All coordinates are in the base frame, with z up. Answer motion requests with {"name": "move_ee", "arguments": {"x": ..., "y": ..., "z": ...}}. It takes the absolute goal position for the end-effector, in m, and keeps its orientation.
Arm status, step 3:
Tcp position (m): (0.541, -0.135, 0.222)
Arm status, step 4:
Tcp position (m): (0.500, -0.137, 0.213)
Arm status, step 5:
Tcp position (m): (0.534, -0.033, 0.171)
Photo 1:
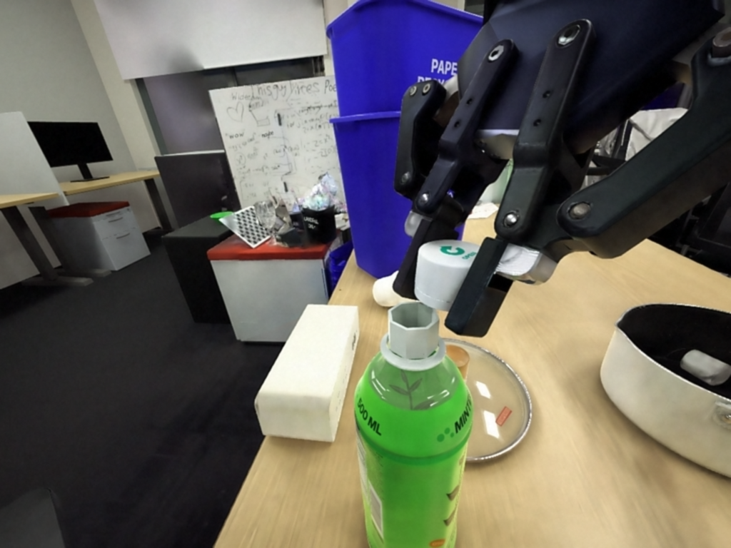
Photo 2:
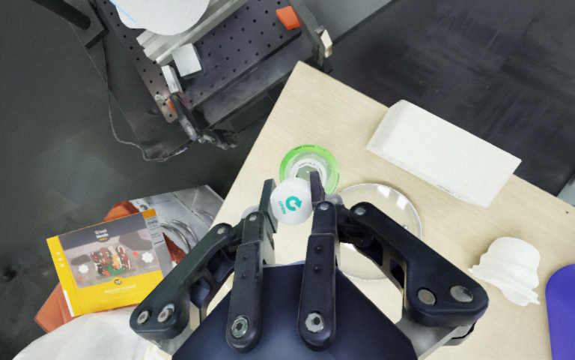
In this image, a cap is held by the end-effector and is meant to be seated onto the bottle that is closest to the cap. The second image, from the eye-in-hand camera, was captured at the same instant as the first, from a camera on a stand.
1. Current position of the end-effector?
(0.534, -0.033, 0.171)
